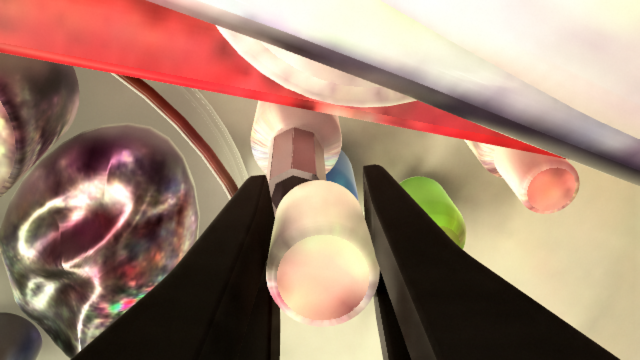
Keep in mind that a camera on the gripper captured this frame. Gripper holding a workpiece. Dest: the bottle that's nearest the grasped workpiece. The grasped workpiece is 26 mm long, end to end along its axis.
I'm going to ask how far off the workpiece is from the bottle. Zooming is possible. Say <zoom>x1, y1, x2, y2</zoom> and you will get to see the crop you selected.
<zoom>200, 110, 450, 360</zoom>
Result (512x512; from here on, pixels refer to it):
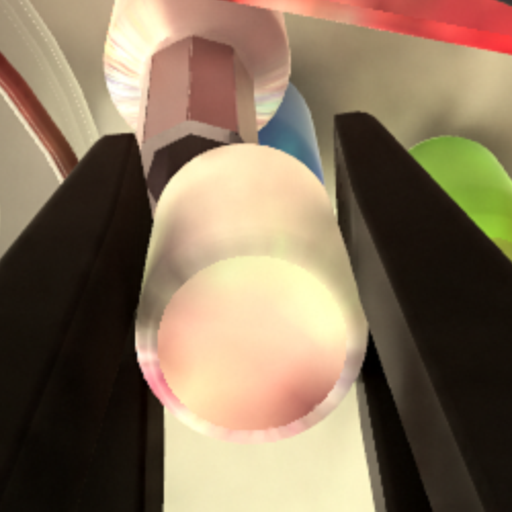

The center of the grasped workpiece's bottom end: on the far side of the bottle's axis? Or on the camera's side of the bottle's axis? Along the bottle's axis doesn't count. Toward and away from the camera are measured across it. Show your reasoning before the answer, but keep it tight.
Leading end at (244, 227), bottle at (195, 179)
Gap along the axis ≈ 5.8 mm
Pushed straight on, it lands at (242, 197)
Its miss has a component of 19.1 px away from the camera
Scale that way ≈ 9.11 px/mm
Offset = 19.1 / 9.11 = 2.1 mm
Answer: far side

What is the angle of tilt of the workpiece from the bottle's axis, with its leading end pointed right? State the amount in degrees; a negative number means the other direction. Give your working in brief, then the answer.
Leading end at (244, 227)
20 mm back along its center line: (250, 311)
If it were straight, that would be at (251, 357)
The difference has a component of 1.4 px left
At about 13.09 px/mm, that's 1.4 / 13.09 = 0.1 mm
Its tail end leans asin(0.1 / 20) = 0° that way
Answer: 0

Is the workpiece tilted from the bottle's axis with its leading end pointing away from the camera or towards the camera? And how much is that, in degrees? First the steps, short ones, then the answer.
If it were straight, the workpiece would be seen about 30° from end-on
It's seen about 19° from end-on
Its tail end leans 30 - 19 = 11° towards the camera, so its leading end points away from the camera
Answer: away, 11 degrees

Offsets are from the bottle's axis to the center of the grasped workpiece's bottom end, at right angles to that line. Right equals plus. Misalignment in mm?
4.5 mm

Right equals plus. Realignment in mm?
-4.5 mm
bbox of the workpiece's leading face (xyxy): [153, 139, 334, 311]
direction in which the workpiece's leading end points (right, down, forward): [-0.02, -0.25, 0.97]
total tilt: 11 degrees
